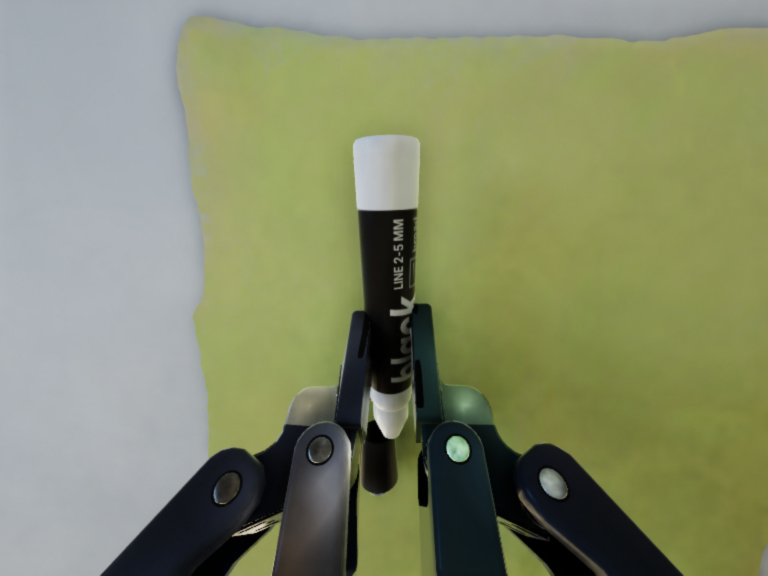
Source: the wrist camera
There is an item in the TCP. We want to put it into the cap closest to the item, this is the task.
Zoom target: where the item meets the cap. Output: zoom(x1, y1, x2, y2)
zoom(310, 320, 500, 510)
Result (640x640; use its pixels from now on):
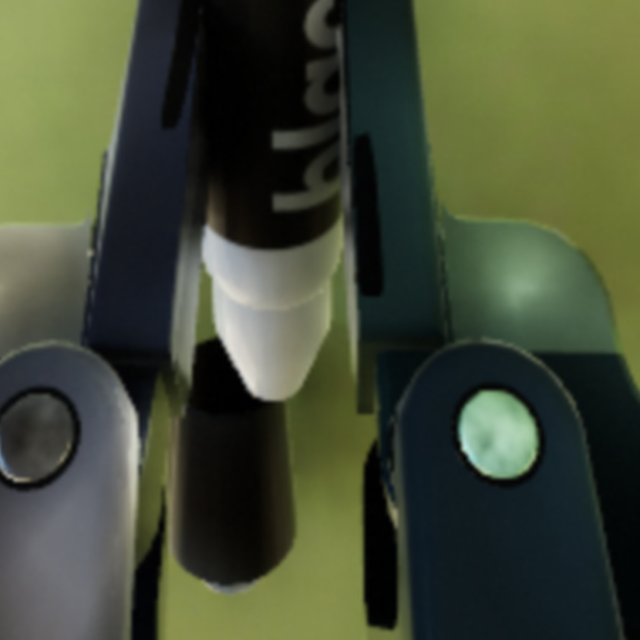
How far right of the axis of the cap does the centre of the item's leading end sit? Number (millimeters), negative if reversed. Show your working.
Leading end at [273, 372], cap at [228, 375]
Gap along the axis ≈ 5.1 mm
Pushed straight in, it lands at [273, 407]
Its miss has a component of 45.1 px right
Scale that way ≈ 7.52 px/mm
Offset = 45.1 / 7.52 = 6.0 mm
Final answer: +6.0
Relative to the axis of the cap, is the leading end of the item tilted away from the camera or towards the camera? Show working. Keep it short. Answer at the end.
If it were straight, the item would be seen about 50° from end-on
It's seen about 39° from end-on
Its rear end leans 50 - 39 = 11° towards the camera, so its leading end points away from the camera
Final answer: Away
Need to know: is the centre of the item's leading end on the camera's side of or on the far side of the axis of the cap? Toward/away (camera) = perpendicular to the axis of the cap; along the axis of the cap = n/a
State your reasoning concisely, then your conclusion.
Leading end at [273, 372], cap at [228, 375]
Gap along the axis ≈ 5.1 mm
Pushed straight in, it lands at [273, 407]
Its miss has a component of 32.5 px towards the camera
Scale that way ≈ 5.67 px/mm
Offset = 32.5 / 5.67 = 5.7 mm
Final answer: Camera's side
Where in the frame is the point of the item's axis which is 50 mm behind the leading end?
[268, 34]
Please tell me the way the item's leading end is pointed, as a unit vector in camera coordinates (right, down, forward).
[0.02, 0.93, 0.36]
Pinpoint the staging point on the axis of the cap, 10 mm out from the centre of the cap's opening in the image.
[227, 309]
